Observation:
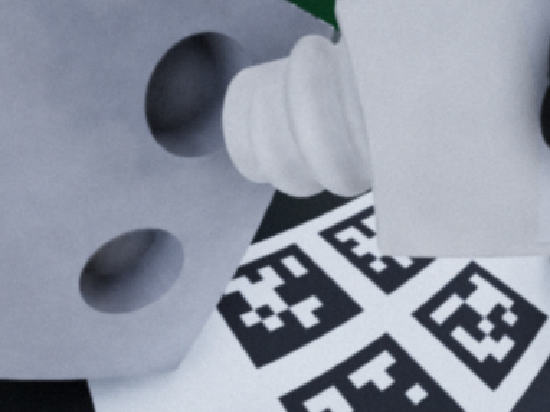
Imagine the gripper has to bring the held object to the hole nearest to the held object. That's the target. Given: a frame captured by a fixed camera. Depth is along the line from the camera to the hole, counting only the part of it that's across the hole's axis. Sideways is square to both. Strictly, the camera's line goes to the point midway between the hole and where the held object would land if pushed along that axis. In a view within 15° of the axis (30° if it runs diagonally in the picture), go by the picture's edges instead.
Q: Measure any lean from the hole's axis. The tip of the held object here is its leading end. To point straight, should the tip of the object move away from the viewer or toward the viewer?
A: away
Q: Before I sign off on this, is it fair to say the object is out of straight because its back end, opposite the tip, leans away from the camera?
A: Yes
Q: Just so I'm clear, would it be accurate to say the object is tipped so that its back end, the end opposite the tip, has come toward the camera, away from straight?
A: No
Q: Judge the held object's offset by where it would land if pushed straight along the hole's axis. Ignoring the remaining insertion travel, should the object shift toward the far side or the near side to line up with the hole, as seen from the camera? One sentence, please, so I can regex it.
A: It should shift toward the near side.
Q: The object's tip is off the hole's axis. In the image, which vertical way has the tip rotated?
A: Down
